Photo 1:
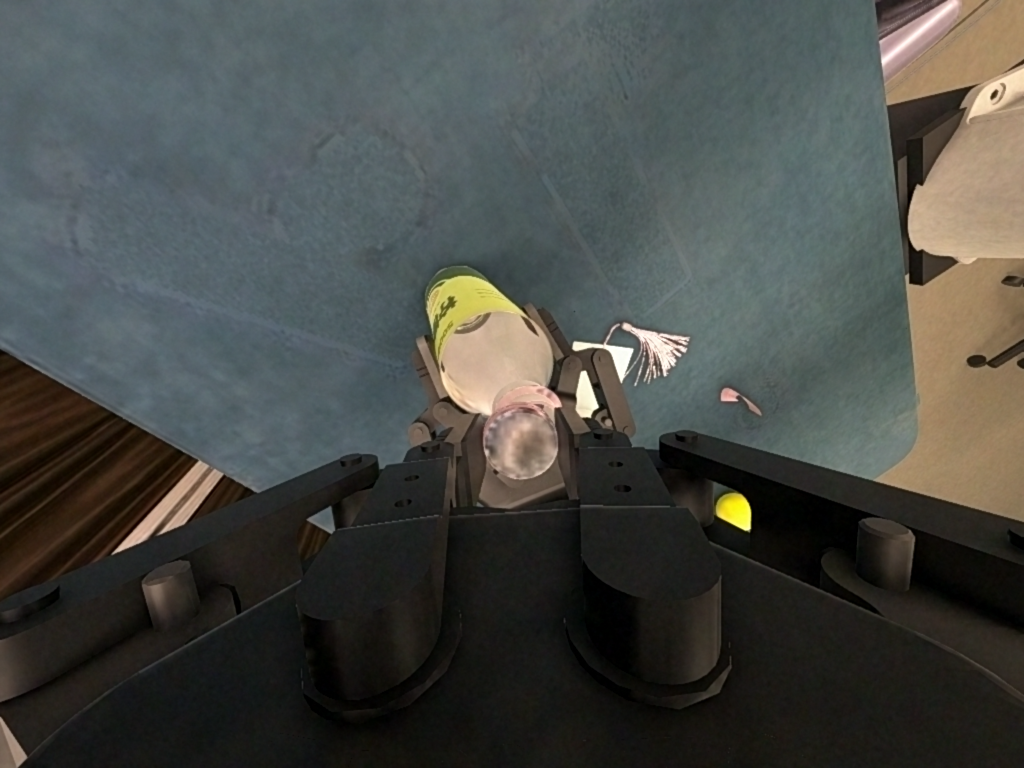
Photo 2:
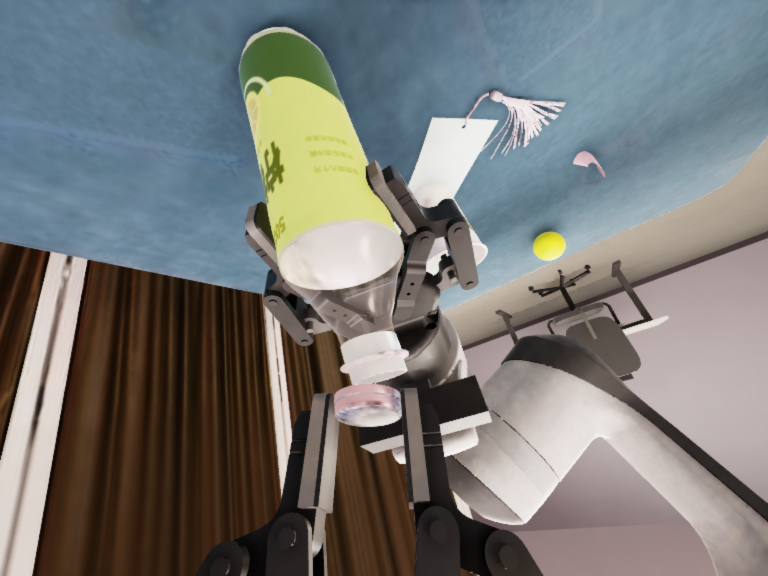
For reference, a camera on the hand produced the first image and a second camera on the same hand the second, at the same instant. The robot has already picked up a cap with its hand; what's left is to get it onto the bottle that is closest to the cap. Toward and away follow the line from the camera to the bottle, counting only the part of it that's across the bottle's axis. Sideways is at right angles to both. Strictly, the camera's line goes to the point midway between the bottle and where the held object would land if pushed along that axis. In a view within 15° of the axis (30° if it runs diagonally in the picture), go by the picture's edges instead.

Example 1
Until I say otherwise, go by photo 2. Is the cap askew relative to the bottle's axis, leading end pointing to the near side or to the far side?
Far side

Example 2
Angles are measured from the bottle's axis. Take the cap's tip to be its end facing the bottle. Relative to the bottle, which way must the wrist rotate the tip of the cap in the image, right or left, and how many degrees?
Left, 12 degrees

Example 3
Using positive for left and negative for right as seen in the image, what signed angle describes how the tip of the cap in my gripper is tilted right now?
-12°
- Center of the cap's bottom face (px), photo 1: [519, 437]
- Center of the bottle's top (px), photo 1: [532, 427]
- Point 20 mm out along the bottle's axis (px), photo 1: [547, 457]
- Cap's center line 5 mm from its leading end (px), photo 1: [519, 441]
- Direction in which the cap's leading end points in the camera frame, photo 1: [0.02, -0.17, 0.98]
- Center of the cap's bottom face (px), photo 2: [367, 397]
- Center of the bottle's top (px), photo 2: [380, 378]
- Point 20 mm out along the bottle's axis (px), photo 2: [392, 427]
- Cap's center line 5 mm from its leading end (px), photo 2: [367, 409]
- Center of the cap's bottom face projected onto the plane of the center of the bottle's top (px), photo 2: [364, 382]
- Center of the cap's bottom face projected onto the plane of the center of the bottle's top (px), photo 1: [516, 428]
